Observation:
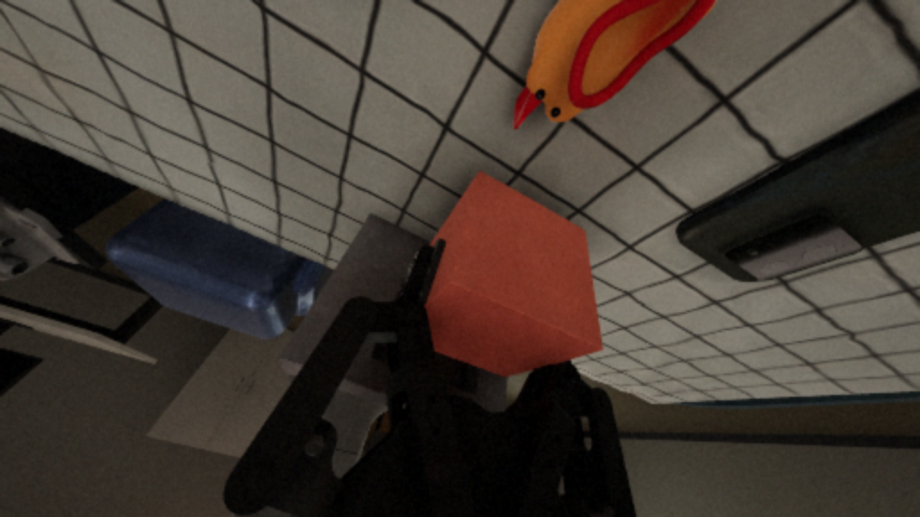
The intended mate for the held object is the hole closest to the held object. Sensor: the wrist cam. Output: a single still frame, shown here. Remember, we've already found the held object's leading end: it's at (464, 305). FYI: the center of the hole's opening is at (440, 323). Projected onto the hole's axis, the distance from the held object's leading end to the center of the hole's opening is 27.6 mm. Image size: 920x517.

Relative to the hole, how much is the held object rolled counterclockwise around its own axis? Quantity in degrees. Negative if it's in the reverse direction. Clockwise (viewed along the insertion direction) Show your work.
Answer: Across its leading end, its midline runs from (415, 284) to (509, 323)
Matched to the hole, that would run from (415, 283) to (509, 324)
So it's rolled about 1° counterclockwise
So: 1

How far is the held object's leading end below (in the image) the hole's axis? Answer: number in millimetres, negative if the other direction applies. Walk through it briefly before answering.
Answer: Leading end at (464, 305), hole at (440, 323)
Gap along the axis ≈ 27.6 mm
Pushed straight in, it lands at (447, 318)
Its miss has a component of 5.7 px up in the image
Scale that way ≈ 1.36 px/mm
Offset = 5.7 / 1.36 = 4.2 mm
So: -4.2

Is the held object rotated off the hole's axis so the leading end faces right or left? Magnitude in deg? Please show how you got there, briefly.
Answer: Leading end at (464, 305)
50 mm back along its center line: (509, 268)
If it were straight, that would be at (509, 269)
The difference has a component of 1.0 px right
At about 1.73 px/mm, that's 1.0 / 1.73 = 0.6 mm
Its tail end leans asin(0.6 / 50) = 1° that way, so its leading end points left
So: 1 degree left

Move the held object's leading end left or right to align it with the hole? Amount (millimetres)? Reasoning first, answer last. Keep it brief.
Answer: Leading end at (464, 305), hole at (440, 323)
Gap along the axis ≈ 27.6 mm
Pushed straight in, it lands at (447, 318)
Its miss has a component of 6.8 px right
Scale that way ≈ 1.31 px/mm
Offset = 6.8 / 1.31 = 5.2 mm
So: 5.2 mm left

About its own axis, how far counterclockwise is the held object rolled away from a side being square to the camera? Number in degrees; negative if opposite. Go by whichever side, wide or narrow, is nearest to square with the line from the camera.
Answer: 34

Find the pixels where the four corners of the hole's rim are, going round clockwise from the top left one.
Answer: (410, 261), (491, 298), (475, 394), (370, 357)

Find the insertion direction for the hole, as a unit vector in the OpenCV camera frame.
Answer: [-0.43, 0.49, 0.76]

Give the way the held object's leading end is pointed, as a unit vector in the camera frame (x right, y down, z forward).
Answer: [-0.44, 0.50, 0.75]
